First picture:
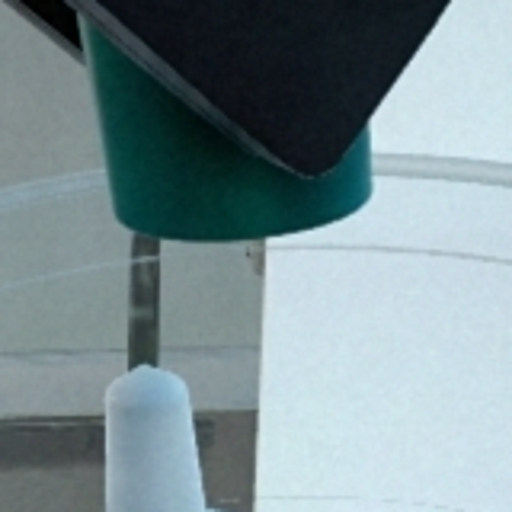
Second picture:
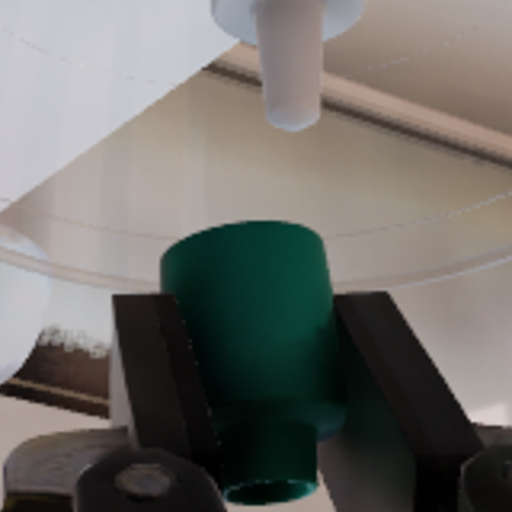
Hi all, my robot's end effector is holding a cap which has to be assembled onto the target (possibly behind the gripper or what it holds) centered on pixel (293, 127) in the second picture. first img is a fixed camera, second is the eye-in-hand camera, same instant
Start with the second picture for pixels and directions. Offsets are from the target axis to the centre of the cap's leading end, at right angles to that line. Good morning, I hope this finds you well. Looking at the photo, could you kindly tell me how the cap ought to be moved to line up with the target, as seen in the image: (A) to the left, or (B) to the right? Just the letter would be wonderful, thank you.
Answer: B
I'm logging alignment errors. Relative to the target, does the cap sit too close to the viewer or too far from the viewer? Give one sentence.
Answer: It sits too far from the viewer.
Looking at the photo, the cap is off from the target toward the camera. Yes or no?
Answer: No
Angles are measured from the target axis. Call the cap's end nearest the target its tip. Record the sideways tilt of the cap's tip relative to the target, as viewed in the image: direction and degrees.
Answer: Left, 4°
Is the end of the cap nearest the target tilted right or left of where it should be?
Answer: left
